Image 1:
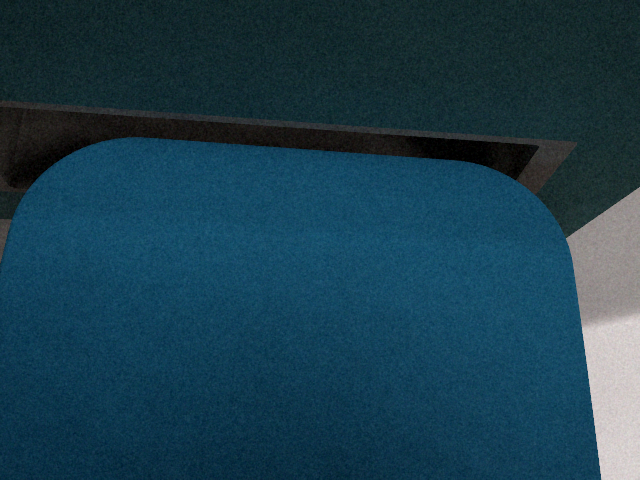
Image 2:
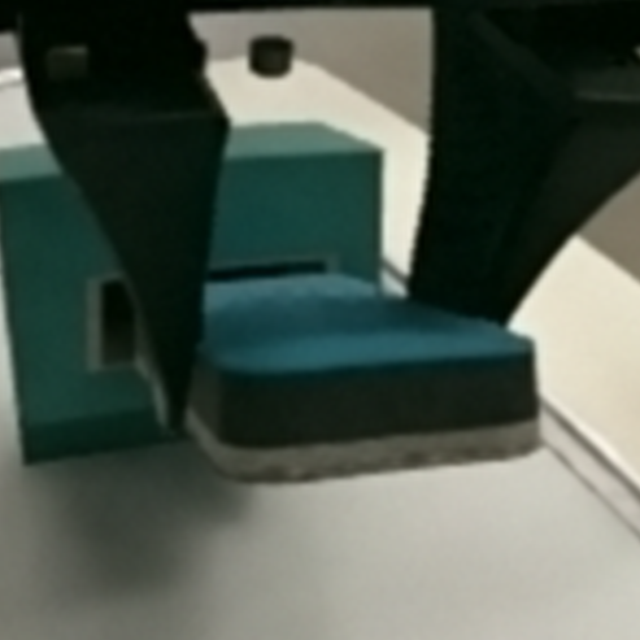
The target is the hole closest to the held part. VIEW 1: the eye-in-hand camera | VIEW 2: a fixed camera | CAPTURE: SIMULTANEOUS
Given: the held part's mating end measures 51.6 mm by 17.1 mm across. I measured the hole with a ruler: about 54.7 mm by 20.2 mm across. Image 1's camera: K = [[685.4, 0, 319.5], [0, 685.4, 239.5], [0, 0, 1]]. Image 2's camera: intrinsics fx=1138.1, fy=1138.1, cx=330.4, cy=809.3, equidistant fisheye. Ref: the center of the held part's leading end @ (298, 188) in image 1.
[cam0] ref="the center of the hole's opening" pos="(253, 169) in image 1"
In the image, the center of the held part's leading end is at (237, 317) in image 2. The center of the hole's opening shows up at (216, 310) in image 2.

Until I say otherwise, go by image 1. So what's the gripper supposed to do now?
Swing the held part's back end 9 deg farther from the camera, pivoting on its leading end. Move the held part 5 mm left and 2 mm closer to the camera. Then push it straight in.
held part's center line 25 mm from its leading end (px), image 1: (285, 434)
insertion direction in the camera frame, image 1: [0.04, -0.95, 0.29]
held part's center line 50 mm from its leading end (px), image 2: (294, 349)
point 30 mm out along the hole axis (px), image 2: (247, 349)
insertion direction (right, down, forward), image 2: [-0.30, -0.64, 0.71]
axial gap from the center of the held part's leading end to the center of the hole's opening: 1 mm
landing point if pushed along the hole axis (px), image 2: (236, 316)
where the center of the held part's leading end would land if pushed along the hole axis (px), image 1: (298, 180)
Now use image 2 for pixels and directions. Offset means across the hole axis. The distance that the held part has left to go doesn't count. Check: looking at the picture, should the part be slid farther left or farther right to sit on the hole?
Farther left
